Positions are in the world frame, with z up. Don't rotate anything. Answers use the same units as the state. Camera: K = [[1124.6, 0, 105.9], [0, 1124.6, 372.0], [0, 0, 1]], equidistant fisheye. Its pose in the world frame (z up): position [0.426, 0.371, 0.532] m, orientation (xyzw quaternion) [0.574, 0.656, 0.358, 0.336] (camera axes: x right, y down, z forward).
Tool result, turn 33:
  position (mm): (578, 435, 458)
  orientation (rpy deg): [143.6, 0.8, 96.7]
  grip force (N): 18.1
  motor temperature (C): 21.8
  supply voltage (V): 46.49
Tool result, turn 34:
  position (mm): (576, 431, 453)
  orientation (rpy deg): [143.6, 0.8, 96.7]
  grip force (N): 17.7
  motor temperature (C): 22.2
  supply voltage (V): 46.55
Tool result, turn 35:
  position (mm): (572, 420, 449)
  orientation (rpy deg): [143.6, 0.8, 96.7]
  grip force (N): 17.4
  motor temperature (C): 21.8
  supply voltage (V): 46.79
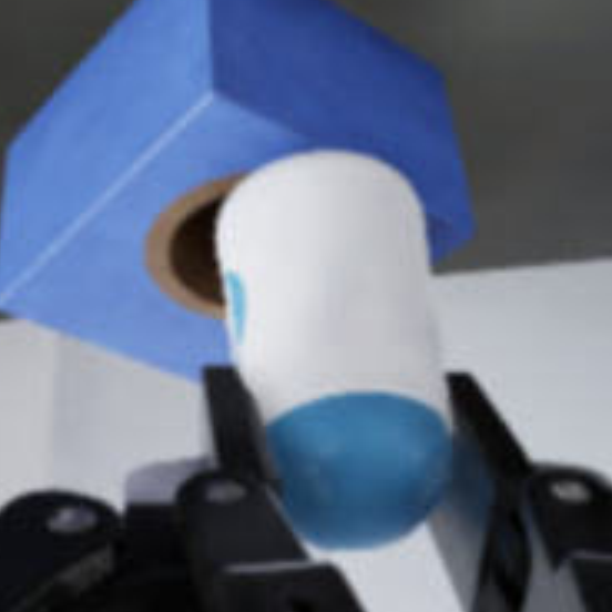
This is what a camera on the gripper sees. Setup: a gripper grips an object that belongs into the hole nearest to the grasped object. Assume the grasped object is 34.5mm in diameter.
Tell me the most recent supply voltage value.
46.79 V
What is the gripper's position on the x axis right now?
572
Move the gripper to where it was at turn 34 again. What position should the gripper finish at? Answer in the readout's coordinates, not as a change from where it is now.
(576, 431, 453)
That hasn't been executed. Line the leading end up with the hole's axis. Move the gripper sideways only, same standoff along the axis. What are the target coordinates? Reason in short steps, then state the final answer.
Now at (572, 420, 449)
Move by (15, -4, 0)
x: 572 + 15 = 587
y: 420 - 4 = 416
z: 449 + 0 = 449
Answer: (587, 416, 449)
